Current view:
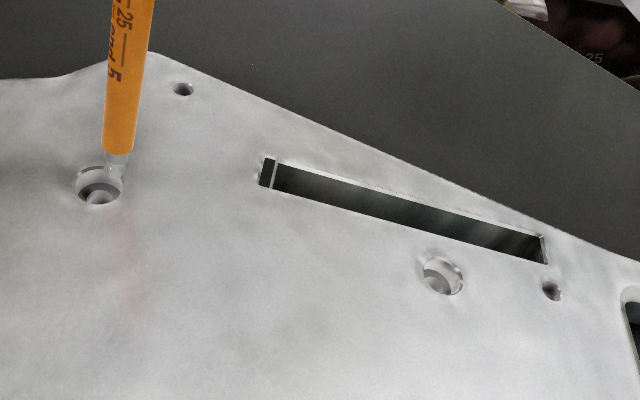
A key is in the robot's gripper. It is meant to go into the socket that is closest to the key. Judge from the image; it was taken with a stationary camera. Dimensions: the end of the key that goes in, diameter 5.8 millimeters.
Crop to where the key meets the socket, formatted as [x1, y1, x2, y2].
[40, 70, 190, 220]
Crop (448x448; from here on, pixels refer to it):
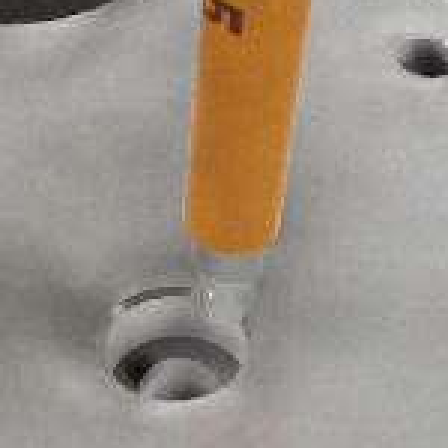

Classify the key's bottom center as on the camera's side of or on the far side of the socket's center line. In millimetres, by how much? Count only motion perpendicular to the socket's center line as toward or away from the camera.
far side, 2.4 mm

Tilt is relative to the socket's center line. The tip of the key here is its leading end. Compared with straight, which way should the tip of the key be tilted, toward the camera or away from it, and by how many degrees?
Away from the camera, 2°

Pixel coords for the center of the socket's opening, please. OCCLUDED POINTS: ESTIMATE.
(176, 342)

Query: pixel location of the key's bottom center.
(221, 310)

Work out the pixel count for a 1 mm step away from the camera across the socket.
8.9

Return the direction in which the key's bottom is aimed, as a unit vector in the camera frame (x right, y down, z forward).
[-0.35, 0.63, 0.70]

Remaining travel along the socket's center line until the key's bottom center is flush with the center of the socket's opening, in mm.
1.4 mm

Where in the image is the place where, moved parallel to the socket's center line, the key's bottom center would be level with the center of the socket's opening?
(221, 320)

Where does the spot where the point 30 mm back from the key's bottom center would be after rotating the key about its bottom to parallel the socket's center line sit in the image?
(216, 62)
